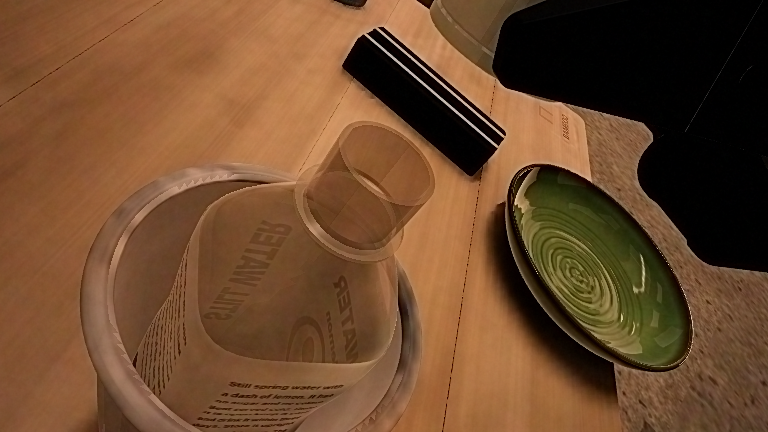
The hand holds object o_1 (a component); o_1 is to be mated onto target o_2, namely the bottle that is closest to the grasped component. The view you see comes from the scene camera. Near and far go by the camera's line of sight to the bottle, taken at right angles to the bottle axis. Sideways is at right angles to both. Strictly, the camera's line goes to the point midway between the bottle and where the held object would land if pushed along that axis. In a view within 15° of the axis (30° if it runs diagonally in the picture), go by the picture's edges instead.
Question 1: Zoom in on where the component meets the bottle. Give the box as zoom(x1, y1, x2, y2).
zoom(250, 0, 630, 380)
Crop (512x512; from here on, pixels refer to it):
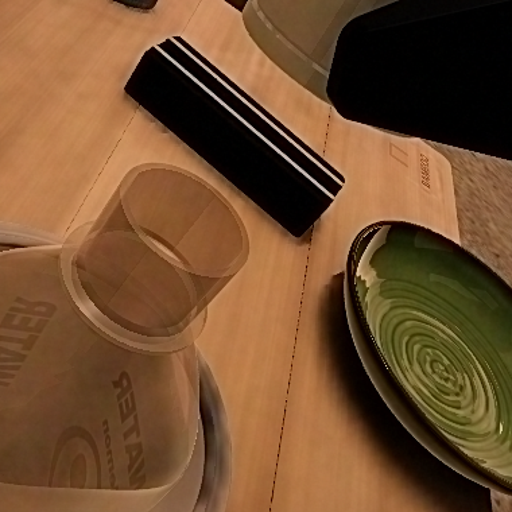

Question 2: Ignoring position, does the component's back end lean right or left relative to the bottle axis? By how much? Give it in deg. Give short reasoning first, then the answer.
Lower end at (336, 70)
10 mm back along its center line: (377, 8)
If it were straight, that would be at (382, 13)
The difference has a component of 6.9 px left
At about 7.25 px/mm, that's 6.9 / 7.25 = 1.0 mm
Its back end leans asin(1.0 / 10) = 6° that way, so its lower end points right
=> 6 degrees left

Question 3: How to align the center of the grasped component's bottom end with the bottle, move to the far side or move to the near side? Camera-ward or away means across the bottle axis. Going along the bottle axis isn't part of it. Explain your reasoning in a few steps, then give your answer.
Lower end at (336, 70), bottle at (187, 217)
Gap along the axis ≈ 31.8 mm
Pushed straight on, it lands at (220, 212)
Its miss has a component of 24.8 px to the far side
Scale that way ≈ 3.32 px/mm
Offset = 24.8 / 3.32 = 7.5 mm
=> near side

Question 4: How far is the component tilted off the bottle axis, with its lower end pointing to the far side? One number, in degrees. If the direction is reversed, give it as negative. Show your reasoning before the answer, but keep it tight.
Lower end at (336, 70)
10 mm back along its center line: (377, 8)
If it were straight, that would be at (382, 13)
The difference has a component of 1.7 px to the far side
At about 2.05 px/mm, that's 1.7 / 2.05 = 0.8 mm
Its back end leans asin(0.8 / 10) = 5° that way, so its lower end points to the near side
=> -5

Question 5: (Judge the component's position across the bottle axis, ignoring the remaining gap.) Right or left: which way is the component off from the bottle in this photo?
It's off to the right.

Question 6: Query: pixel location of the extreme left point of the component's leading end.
(244, 9)

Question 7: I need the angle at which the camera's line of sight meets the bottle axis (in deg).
55

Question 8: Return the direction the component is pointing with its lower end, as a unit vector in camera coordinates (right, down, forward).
[-0.45, 0.68, 0.58]

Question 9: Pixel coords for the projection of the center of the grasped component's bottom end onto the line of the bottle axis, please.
(303, 68)
